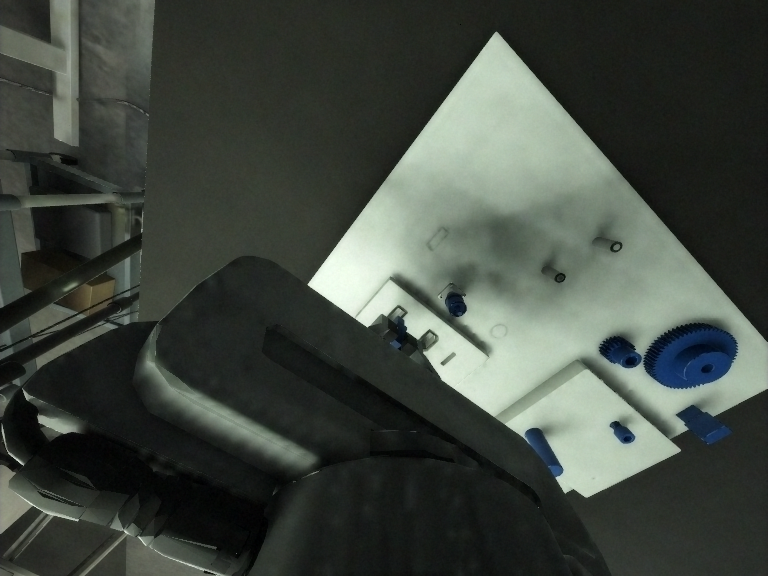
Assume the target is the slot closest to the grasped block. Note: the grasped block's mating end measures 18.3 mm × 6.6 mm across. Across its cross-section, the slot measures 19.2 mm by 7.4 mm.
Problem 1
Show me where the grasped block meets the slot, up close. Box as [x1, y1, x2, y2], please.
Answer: [340, 270, 440, 370]
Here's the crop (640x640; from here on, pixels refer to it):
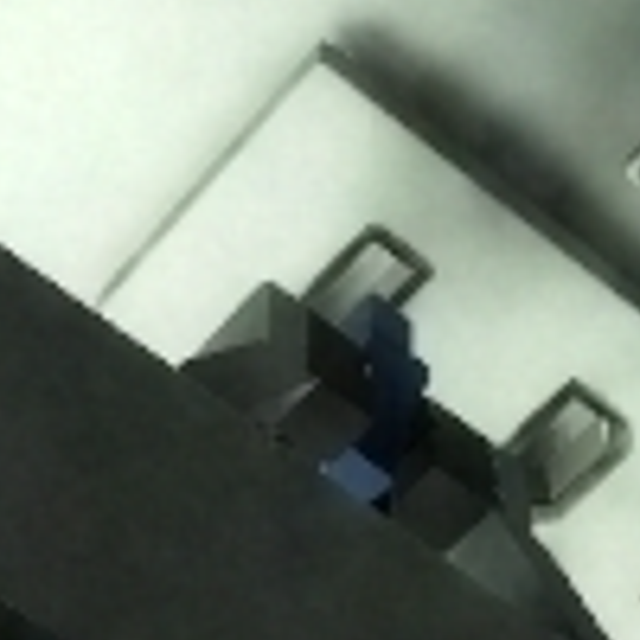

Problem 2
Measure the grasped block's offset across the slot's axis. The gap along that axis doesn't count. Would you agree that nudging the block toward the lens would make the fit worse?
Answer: Yes

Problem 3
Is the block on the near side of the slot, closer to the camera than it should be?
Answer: Yes

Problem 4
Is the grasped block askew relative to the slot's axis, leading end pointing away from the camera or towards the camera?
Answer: towards

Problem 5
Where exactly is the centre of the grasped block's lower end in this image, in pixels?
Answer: (344, 351)

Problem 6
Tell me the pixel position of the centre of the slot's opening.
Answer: (348, 305)

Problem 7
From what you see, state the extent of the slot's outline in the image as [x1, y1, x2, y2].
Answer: [282, 240, 415, 367]

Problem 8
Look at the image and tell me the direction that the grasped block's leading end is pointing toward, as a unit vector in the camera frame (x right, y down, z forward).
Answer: [0.07, -0.43, 0.90]

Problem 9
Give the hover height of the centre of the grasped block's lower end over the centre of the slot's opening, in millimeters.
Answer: 16.1

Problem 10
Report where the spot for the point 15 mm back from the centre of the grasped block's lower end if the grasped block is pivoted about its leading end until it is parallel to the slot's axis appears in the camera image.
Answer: (341, 416)

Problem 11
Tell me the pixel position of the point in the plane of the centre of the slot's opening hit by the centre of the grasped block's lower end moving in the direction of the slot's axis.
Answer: (347, 290)
